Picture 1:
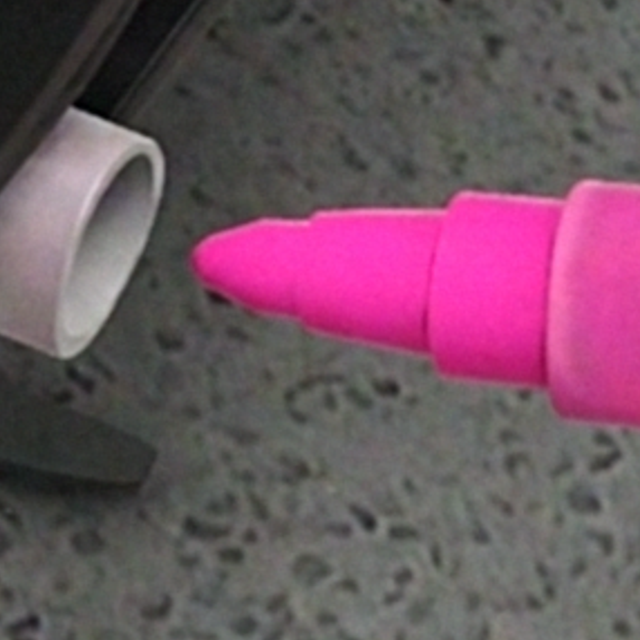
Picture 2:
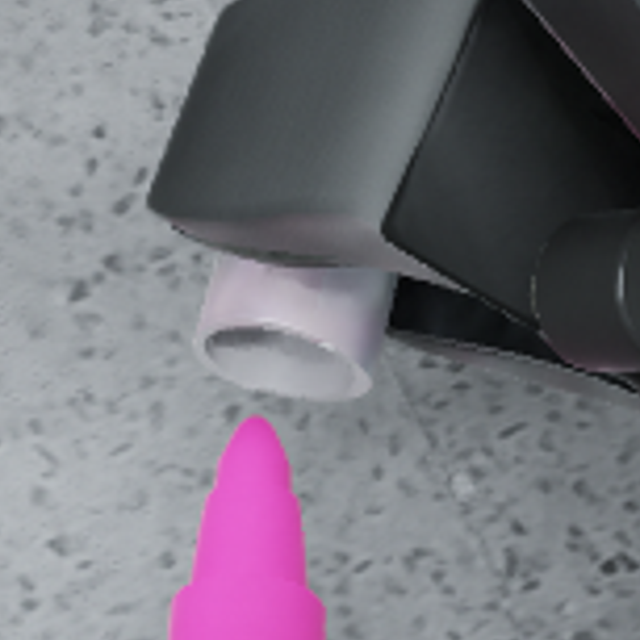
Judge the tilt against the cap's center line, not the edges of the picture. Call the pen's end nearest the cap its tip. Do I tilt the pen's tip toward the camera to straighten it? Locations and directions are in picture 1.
Yes.

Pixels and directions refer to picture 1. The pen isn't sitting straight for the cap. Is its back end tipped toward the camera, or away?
Toward

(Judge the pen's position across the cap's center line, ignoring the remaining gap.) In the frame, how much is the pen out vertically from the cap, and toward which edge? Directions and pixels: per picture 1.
1 mm, toward the top edge

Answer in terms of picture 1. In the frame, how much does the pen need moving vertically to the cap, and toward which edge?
1 mm, toward the bottom edge

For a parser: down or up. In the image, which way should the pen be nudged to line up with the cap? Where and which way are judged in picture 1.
down

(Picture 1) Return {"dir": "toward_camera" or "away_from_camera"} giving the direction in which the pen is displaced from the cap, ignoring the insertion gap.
{"dir": "toward_camera"}

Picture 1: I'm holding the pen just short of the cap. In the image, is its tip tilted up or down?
Down

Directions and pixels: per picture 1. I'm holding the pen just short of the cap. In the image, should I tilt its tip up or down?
Up
